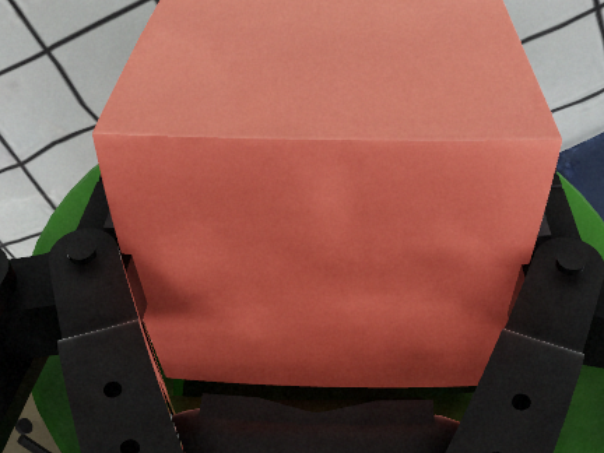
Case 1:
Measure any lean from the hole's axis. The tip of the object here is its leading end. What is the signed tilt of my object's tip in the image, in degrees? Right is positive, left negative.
3.3°

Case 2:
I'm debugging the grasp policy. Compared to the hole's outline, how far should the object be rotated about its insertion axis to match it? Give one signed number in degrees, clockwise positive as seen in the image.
-4.4°

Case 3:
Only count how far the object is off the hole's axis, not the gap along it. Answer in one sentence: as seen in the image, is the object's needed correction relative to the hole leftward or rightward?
Its needed correction is rightward.

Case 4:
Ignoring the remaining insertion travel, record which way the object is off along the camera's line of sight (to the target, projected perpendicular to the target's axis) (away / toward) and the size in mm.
Toward, 1.0 mm

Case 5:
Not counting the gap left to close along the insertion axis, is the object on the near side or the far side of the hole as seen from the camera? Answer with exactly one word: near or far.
near

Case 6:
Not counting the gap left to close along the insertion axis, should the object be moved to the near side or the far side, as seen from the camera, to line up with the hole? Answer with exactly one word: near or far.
far
